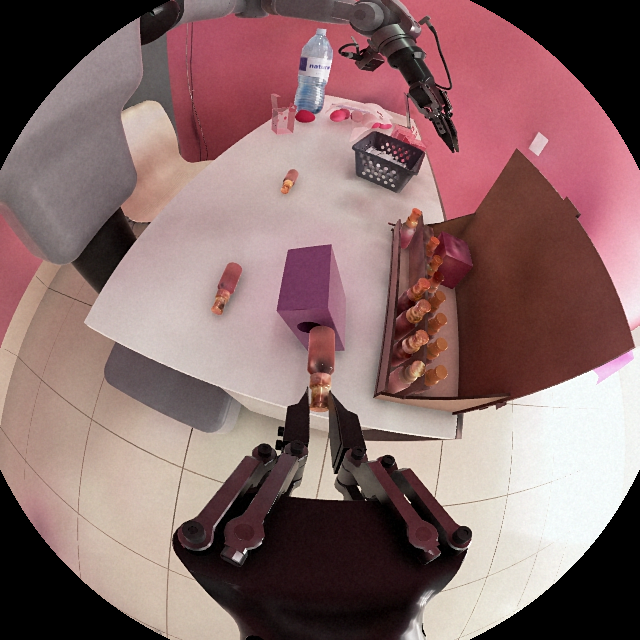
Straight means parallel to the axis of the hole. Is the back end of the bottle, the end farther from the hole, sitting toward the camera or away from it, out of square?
Toward the camera
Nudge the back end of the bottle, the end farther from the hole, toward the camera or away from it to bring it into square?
Away from it
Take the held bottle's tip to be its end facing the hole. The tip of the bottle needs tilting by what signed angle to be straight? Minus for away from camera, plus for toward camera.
+8°
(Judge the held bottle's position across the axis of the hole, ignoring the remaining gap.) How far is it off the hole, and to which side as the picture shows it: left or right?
9.3 mm to the right
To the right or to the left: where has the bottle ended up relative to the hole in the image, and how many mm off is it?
To the right, 9.3 mm
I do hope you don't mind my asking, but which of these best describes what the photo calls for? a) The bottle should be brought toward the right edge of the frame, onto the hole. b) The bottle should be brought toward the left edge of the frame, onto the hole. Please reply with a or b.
b
